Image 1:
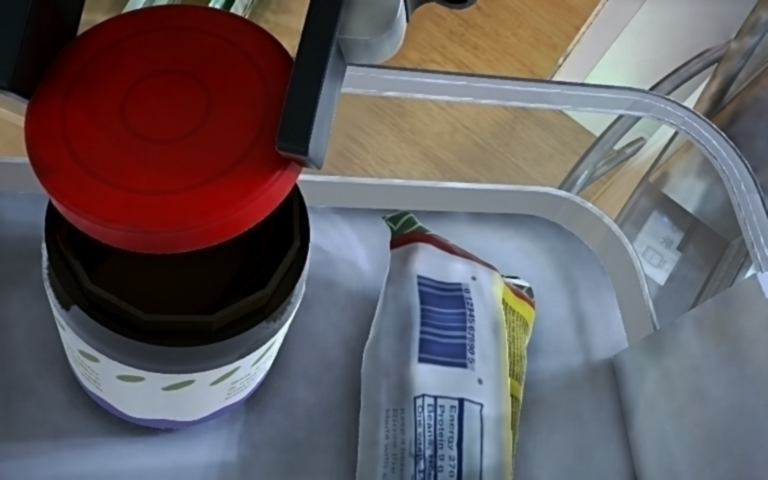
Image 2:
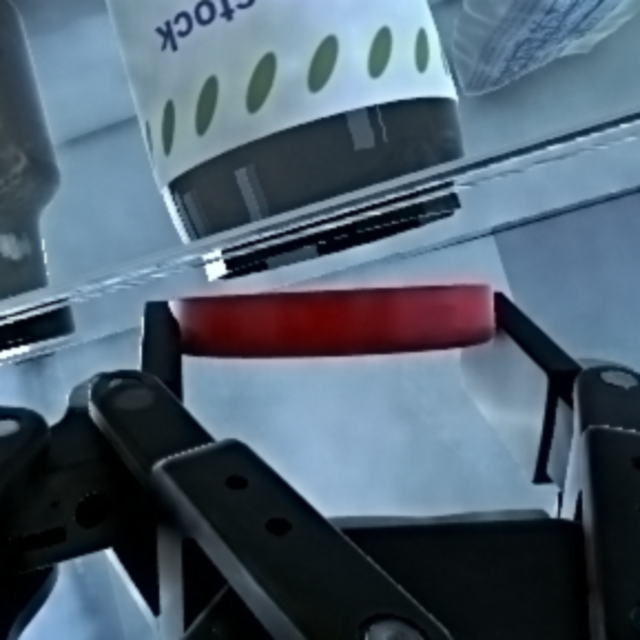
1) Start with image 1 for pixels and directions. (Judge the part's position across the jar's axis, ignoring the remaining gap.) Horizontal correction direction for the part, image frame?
right

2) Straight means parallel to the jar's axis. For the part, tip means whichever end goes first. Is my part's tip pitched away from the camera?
No.

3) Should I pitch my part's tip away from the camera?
Yes.

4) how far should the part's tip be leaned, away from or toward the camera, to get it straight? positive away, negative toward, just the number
+2°

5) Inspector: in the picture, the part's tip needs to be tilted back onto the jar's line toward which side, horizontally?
Left

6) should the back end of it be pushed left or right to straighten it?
right

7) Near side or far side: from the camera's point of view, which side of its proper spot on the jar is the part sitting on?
Far side
